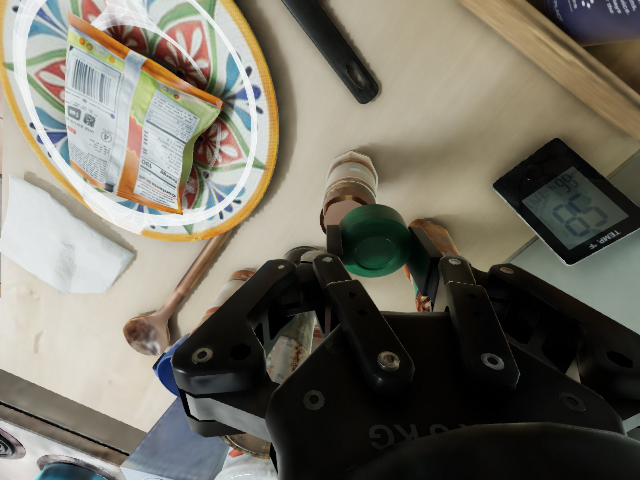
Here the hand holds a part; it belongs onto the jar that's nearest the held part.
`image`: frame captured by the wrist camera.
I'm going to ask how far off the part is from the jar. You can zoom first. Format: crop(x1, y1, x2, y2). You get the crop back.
crop(270, 140, 450, 320)
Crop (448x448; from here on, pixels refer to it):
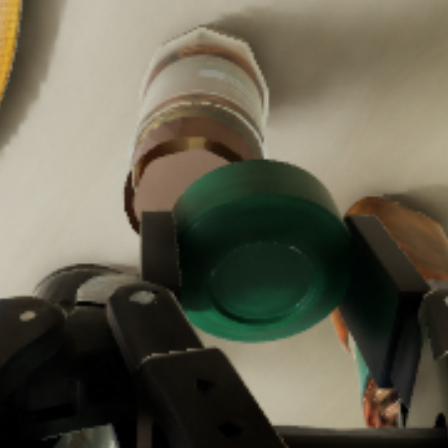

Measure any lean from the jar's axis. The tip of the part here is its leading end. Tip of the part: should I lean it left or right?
Right.

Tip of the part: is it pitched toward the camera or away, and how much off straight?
Toward, 8.2°

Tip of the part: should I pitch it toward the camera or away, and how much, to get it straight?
Away, 8.2°

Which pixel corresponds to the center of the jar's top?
[189, 202]

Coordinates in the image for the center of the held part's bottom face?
[251, 233]

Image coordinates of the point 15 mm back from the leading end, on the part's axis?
[259, 272]

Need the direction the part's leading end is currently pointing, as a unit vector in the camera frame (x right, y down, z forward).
[0.02, -0.60, 0.80]

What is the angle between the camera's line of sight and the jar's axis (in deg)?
25.2°

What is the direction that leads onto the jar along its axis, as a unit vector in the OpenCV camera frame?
[0.13, -0.48, 0.87]

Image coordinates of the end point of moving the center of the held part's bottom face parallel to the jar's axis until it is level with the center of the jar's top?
[250, 201]

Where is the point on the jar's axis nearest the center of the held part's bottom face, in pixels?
[185, 234]
